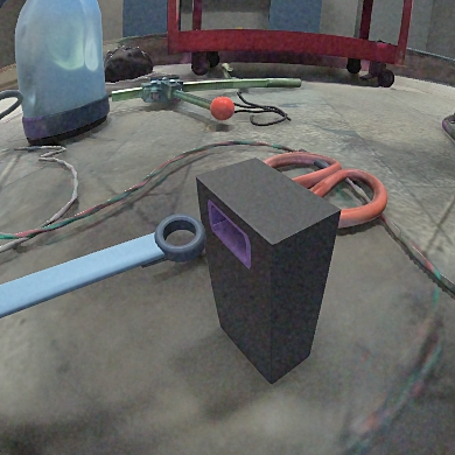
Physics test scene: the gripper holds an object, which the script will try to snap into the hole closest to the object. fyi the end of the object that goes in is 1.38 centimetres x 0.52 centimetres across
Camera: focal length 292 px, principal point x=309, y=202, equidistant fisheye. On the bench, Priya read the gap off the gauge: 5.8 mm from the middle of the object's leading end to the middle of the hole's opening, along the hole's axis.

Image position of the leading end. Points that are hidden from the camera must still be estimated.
x=203, y=229
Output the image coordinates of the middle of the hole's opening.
x=227, y=233
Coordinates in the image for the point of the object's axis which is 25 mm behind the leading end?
x=117, y=259
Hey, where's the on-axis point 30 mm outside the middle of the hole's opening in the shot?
x=127, y=277
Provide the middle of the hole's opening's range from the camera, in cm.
8.2 cm
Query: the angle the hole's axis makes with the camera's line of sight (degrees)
68
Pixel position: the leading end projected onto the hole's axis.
x=209, y=240
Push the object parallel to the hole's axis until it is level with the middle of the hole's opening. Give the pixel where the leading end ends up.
x=221, y=221
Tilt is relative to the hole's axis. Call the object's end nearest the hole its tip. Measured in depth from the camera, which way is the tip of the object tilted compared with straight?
Toward the camera
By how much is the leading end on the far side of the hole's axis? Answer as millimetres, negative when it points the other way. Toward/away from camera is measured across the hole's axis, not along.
0.9
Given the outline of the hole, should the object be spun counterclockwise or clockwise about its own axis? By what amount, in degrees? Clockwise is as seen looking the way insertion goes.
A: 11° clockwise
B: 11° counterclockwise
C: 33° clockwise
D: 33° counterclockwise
B
